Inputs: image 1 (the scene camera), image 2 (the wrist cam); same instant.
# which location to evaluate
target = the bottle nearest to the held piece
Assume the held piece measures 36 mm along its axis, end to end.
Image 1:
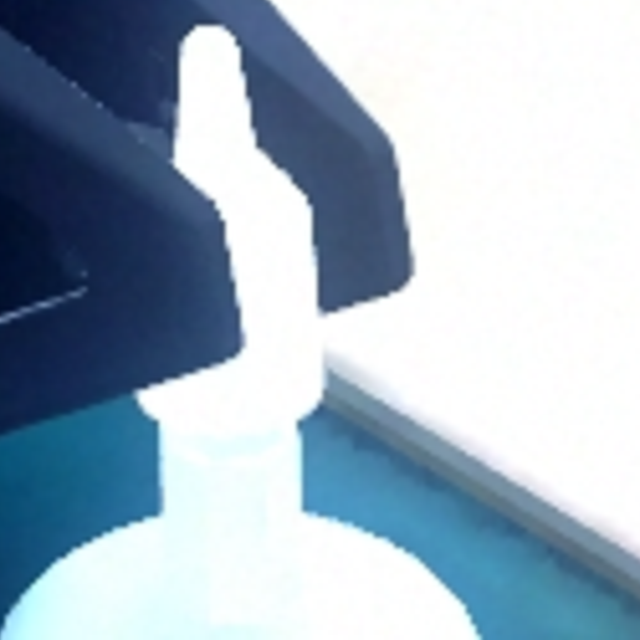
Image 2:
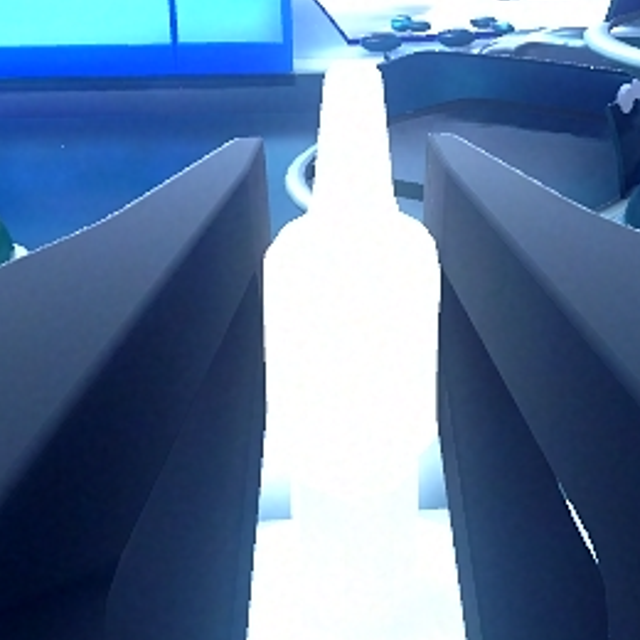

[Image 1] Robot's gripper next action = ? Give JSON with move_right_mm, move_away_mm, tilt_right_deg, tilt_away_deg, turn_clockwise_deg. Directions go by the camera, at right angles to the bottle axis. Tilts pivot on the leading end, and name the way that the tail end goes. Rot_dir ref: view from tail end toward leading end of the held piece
{"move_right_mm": 0.0, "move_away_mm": 0.0, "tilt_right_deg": 0, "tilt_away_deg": -2, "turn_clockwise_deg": 0}

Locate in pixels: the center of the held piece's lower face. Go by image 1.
(229, 387)

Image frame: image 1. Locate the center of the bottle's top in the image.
(230, 429)

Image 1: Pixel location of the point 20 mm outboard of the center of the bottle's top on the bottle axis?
(226, 242)

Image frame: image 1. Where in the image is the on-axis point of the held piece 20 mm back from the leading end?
(224, 194)

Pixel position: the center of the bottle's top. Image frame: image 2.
(353, 458)

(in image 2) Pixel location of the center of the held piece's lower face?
(352, 420)

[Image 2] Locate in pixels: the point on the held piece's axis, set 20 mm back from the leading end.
(347, 237)

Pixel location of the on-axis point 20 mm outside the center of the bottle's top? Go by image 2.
(352, 278)

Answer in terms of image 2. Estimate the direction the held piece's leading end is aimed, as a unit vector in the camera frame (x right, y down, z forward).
[0.01, 0.92, 0.40]

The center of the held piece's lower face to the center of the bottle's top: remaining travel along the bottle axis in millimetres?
4 mm

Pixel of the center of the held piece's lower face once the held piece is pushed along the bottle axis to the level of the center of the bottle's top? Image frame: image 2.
(353, 458)

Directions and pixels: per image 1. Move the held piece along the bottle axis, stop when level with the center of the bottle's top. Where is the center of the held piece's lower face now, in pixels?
(230, 428)
